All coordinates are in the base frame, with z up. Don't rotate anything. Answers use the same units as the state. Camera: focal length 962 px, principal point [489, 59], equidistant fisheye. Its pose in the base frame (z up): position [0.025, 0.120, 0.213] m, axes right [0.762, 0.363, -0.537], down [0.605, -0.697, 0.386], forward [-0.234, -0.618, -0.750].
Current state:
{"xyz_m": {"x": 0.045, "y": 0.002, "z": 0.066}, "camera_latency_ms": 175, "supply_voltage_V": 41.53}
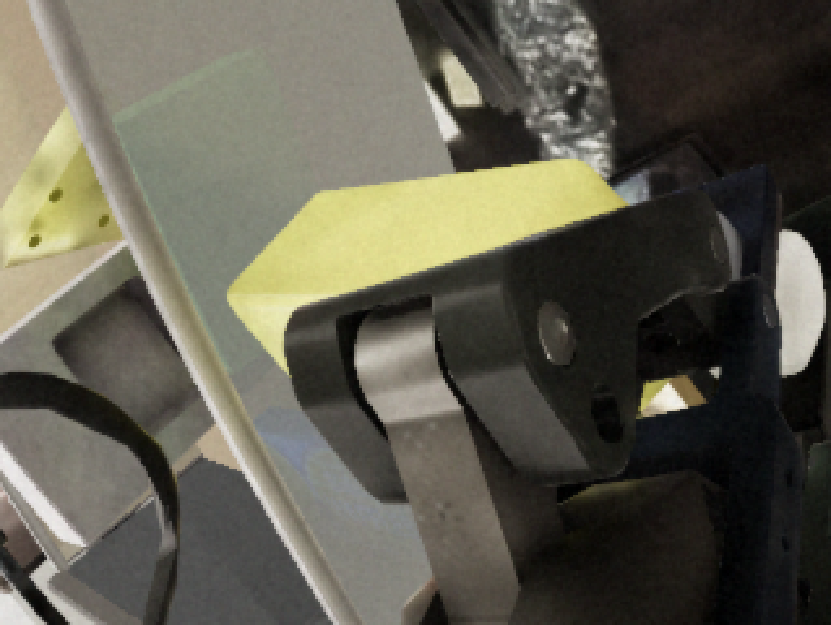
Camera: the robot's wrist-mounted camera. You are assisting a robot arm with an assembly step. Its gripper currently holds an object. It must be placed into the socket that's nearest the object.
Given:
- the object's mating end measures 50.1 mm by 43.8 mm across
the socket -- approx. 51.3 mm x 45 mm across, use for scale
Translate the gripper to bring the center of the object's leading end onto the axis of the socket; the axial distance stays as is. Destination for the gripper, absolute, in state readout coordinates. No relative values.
{"x": 0.044, "y": 0.002, "z": 0.074}
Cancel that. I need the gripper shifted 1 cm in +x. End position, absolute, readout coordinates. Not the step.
{"x": 0.055, "y": 0.002, "z": 0.066}
